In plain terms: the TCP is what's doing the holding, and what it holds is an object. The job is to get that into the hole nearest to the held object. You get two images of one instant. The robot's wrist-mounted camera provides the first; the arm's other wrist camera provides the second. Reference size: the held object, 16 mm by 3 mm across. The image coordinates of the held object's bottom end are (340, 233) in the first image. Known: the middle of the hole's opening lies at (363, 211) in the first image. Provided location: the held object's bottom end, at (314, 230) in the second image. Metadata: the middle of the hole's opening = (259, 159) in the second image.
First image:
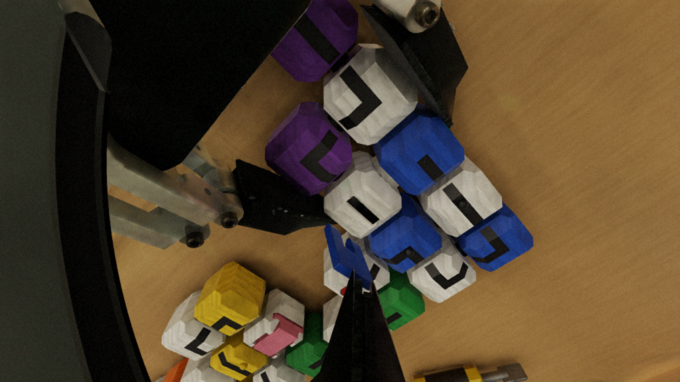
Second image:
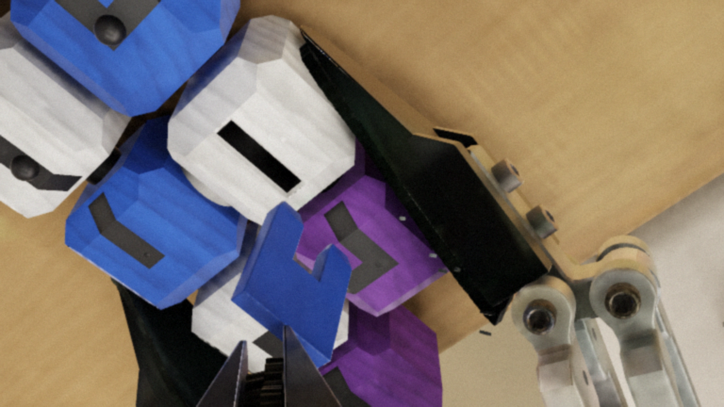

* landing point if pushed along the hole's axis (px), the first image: (338, 207)

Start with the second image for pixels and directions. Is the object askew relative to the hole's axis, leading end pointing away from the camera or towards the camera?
towards
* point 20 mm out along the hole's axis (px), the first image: (370, 241)

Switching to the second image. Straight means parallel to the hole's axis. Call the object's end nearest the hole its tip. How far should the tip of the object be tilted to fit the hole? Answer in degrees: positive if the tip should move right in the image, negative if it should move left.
-8°

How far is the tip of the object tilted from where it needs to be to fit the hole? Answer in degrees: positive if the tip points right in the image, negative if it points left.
+8°
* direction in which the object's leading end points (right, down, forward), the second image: [0.14, -0.57, 0.81]
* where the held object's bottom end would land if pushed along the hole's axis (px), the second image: (320, 171)
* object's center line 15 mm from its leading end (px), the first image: (349, 261)
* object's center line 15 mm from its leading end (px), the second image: (293, 294)

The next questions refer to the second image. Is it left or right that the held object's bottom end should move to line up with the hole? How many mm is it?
11 mm left
